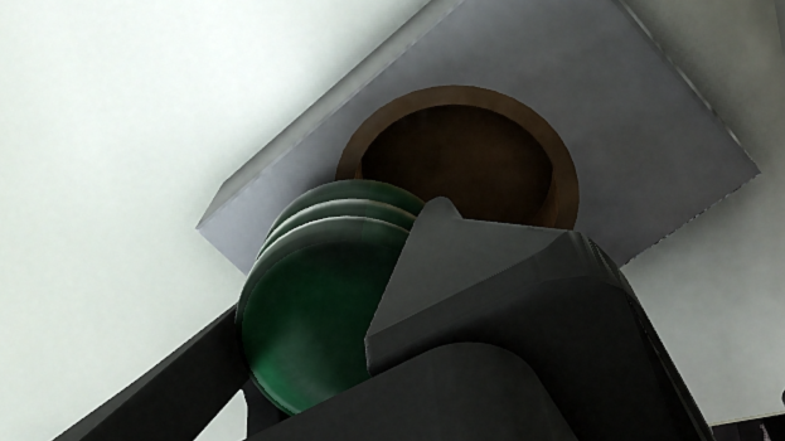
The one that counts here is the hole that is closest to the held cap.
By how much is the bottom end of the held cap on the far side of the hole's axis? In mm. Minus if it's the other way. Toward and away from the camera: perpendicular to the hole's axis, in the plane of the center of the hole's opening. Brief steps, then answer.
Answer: Leading end at (360, 269), hole at (454, 200)
Gap along the axis ≈ 7.0 mm
Pushed straight in, it lands at (365, 249)
Its miss has a component of 60.7 px further from the camera
Scale that way ≈ 4.96 px/mm
Offset = 60.7 / 4.96 = 12.2 mm
Answer: 12.2
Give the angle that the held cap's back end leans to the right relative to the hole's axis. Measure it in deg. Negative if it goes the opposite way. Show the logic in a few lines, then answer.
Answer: Leading end at (360, 269)
20 mm back along its center line: (350, 330)
If it were straight, that would be at (345, 339)
The difference has a component of 4.7 px to the right
At about 6.59 px/mm, that's 4.7 / 6.59 = 0.7 mm
Its back end leans asin(0.7 / 20) = 2° that way, so its leading end points to the left
Answer: 2
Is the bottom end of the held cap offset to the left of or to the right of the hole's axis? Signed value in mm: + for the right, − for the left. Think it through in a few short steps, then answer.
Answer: Leading end at (360, 269), hole at (454, 200)
Gap along the axis ≈ 7.0 mm
Pushed straight in, it lands at (365, 249)
Its miss has a component of 81.9 px to the left
Scale that way ≈ 5.64 px/mm
Offset = 81.9 / 5.64 = 14.5 mm
Answer: -14.5
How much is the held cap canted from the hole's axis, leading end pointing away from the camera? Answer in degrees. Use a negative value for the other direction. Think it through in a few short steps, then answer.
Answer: If it were straight, the held cap would be seen about 32° from end-on
It's seen about 27° from end-on
Its back end leans 32 - 27 = 5° nearer to the camera, so its leading end points further from the camera
Answer: 5
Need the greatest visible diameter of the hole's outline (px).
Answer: 206 px
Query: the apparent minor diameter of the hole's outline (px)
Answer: 183 px
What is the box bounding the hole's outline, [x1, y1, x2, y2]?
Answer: [353, 105, 558, 288]
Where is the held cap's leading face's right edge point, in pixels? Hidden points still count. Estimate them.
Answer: (459, 282)
